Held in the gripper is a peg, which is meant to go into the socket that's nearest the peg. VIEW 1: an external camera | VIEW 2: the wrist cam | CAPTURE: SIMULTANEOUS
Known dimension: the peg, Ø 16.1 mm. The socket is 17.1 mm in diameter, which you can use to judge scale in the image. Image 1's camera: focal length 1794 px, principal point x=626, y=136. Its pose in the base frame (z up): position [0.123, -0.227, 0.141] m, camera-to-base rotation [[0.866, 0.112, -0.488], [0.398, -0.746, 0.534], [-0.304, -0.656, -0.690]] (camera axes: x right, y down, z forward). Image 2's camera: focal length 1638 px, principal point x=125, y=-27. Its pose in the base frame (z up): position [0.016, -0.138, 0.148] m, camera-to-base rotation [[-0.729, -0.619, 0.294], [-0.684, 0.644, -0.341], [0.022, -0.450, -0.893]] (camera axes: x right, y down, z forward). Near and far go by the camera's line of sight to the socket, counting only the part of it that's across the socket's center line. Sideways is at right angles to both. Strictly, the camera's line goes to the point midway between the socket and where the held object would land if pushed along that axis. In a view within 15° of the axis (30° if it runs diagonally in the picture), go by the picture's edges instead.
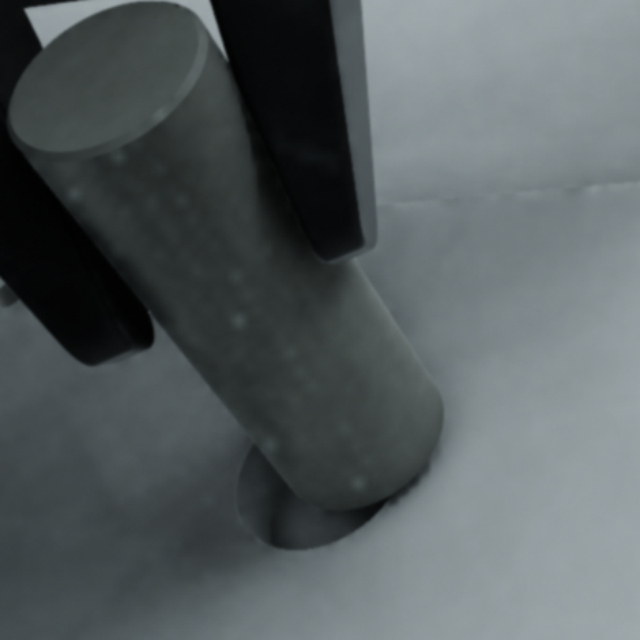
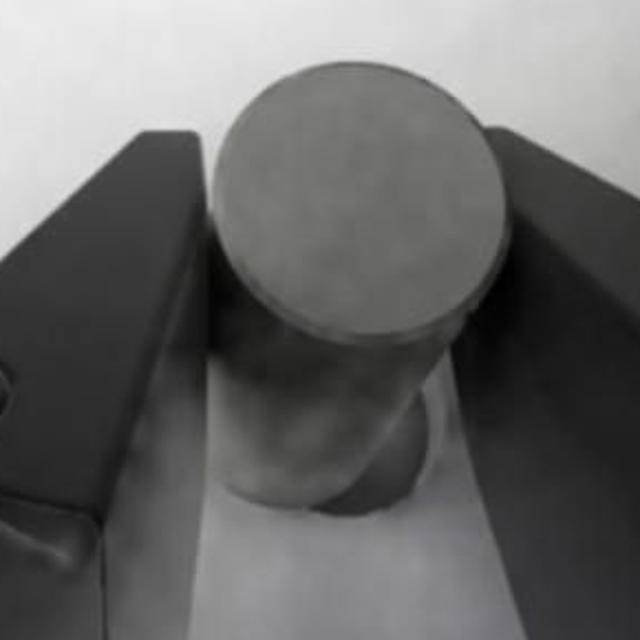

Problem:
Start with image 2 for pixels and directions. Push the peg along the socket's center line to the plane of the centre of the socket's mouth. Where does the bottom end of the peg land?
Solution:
x=280, y=408

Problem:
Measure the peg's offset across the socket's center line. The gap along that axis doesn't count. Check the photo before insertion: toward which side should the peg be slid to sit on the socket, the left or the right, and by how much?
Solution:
The right, 5 mm

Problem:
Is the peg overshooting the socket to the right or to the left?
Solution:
left

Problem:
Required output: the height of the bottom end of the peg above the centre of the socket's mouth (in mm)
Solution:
1

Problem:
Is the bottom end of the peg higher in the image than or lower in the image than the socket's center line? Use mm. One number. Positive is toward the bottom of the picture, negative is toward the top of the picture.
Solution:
0

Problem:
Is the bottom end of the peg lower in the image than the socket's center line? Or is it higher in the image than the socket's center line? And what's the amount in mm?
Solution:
0 mm

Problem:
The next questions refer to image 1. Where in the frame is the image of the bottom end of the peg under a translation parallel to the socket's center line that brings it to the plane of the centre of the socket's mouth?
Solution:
x=367, y=440

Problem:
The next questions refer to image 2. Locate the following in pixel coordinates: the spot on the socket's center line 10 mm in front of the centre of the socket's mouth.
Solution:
x=357, y=376

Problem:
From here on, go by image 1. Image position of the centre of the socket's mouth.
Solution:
x=321, y=465

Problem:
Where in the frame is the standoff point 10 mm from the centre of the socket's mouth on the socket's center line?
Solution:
x=274, y=405

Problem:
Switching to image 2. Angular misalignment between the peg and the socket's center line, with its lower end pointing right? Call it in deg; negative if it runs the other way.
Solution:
1

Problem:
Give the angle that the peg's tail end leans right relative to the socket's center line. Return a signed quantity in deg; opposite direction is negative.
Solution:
-1

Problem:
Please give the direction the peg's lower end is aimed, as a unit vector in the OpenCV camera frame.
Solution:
[0.00, 0.46, 0.89]

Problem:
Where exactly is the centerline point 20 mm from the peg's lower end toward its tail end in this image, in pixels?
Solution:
x=306, y=340

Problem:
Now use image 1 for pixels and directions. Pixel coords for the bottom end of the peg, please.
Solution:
x=364, y=436

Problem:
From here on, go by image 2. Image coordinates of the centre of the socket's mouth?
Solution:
x=339, y=404

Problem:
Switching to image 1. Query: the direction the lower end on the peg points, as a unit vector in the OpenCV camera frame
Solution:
[0.28, 0.65, 0.70]

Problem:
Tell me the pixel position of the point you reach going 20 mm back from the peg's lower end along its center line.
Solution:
x=273, y=309

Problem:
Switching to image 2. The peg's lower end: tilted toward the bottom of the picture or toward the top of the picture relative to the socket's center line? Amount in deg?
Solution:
1 degree down

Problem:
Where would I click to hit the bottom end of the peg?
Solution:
x=281, y=406
